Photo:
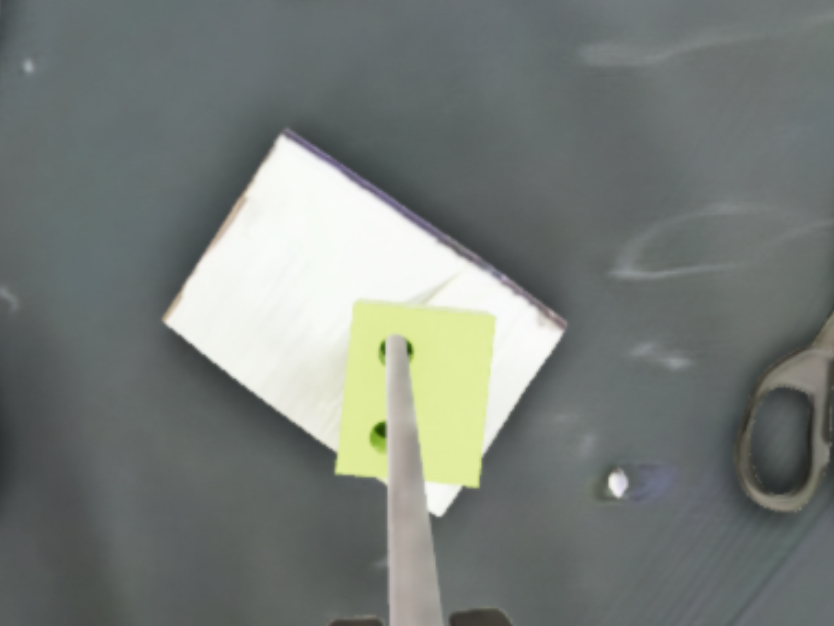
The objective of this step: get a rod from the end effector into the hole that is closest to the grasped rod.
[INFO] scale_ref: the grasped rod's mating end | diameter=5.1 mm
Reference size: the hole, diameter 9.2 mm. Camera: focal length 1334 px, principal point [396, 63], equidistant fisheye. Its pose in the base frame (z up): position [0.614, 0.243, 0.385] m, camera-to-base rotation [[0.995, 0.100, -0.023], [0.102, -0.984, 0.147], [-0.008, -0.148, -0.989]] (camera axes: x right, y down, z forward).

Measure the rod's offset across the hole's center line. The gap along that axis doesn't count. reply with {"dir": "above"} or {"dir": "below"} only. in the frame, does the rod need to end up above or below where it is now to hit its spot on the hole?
{"dir": "below"}

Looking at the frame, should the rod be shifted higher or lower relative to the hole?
Lower

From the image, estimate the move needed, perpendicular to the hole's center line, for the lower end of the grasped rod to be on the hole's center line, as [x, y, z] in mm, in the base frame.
[0.2, -3.9, 0.0]

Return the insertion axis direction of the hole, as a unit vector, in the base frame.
[0.00, 0.00, -1.00]

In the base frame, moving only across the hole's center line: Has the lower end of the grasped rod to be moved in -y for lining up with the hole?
Yes

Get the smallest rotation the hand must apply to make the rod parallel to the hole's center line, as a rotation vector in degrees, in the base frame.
[-4, -1, 0]

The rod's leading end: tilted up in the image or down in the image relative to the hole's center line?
Up

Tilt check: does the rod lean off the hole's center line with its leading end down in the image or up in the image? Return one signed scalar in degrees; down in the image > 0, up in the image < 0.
-5
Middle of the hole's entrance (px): [395, 353]
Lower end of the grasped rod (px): [395, 344]
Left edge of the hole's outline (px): [377, 352]
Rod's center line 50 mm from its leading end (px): [398, 378]
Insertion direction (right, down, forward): [0.01, 0.15, 0.99]

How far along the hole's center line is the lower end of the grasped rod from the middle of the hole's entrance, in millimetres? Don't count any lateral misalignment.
Unclear from nearly end-on: probably 0 to 34 mm. A side view would settle it.
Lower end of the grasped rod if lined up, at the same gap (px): [394, 360]
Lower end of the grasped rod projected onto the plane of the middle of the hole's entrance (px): [396, 337]
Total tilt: 5 degrees
